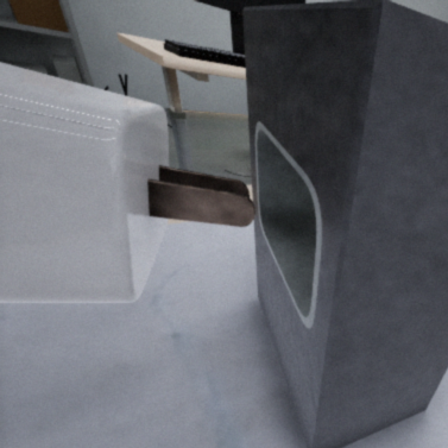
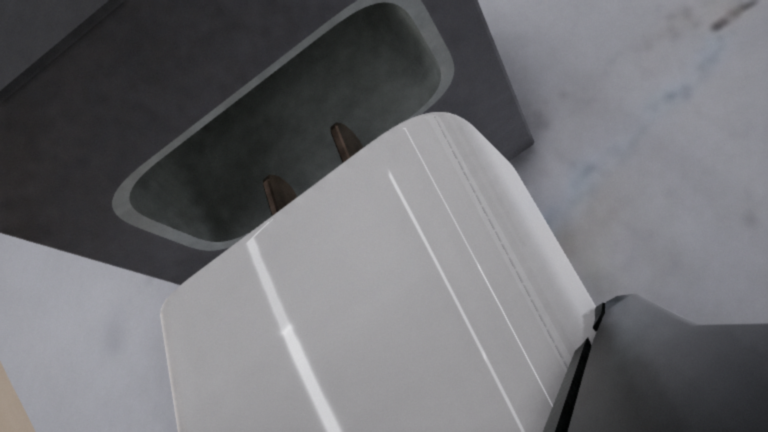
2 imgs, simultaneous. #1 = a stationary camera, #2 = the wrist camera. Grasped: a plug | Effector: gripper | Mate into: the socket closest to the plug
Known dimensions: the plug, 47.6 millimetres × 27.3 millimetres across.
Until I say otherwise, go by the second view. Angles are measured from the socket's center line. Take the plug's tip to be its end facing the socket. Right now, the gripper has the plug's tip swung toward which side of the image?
Right
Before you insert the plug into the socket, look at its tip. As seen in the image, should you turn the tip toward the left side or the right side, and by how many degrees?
The left side, 7 degrees
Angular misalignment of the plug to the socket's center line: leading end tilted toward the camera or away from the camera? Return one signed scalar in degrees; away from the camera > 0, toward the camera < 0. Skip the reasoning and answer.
+7
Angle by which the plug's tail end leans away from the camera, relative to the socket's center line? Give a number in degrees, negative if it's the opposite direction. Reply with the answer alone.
-7
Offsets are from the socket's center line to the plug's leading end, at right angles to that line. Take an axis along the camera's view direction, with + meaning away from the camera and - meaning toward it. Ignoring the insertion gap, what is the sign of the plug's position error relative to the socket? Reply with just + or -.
-
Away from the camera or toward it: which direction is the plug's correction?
Away from the camera.
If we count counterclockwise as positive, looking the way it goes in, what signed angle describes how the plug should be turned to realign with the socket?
-8°
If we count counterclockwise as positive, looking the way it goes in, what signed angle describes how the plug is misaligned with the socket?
8°
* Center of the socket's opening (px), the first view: [279, 215]
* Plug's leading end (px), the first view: [252, 204]
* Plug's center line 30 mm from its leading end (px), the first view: [56, 173]
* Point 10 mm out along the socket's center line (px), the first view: [232, 217]
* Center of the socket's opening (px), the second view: [295, 138]
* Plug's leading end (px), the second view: [308, 153]
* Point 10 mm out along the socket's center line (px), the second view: [322, 187]
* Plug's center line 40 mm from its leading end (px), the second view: [400, 410]
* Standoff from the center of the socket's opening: 6 mm
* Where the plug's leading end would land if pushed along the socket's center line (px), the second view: [291, 123]
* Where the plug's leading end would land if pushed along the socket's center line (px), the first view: [281, 203]
